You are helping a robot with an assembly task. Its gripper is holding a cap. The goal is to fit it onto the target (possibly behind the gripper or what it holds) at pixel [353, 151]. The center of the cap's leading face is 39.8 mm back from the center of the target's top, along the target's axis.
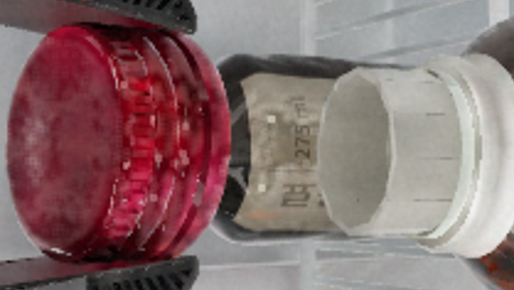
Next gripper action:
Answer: Tilt the cap's rear end 14° away from the camera, pivoting on its leading end. Move the cap 9.8 mm away from the camera. Then push it straight on.

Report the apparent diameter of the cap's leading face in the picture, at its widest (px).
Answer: 228

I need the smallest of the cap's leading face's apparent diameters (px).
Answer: 130

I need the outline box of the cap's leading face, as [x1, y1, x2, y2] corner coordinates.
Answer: [106, 31, 236, 259]

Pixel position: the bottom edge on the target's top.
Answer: (351, 235)

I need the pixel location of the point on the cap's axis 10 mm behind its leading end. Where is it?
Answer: (112, 143)

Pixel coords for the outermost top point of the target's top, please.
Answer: (355, 67)

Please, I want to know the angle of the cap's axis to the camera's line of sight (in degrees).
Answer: 57

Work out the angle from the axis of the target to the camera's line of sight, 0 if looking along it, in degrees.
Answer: 62

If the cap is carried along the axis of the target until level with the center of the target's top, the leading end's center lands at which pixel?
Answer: (378, 148)

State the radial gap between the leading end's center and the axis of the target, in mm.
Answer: 9.8

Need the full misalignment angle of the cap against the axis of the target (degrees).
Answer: 14
